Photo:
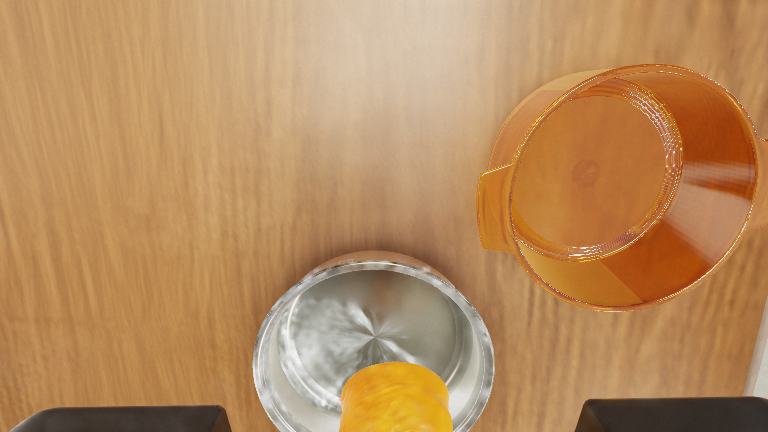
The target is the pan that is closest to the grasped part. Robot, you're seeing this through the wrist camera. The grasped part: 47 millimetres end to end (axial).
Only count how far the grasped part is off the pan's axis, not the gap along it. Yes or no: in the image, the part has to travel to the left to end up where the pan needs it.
Yes

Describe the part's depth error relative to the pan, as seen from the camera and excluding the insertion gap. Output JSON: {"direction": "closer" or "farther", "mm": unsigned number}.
{"direction": "closer", "mm": 6}

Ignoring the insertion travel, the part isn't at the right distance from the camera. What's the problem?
It's too close to the camera.

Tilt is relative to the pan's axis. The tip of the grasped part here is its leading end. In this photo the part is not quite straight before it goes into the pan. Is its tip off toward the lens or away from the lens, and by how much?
Toward the lens, 15°
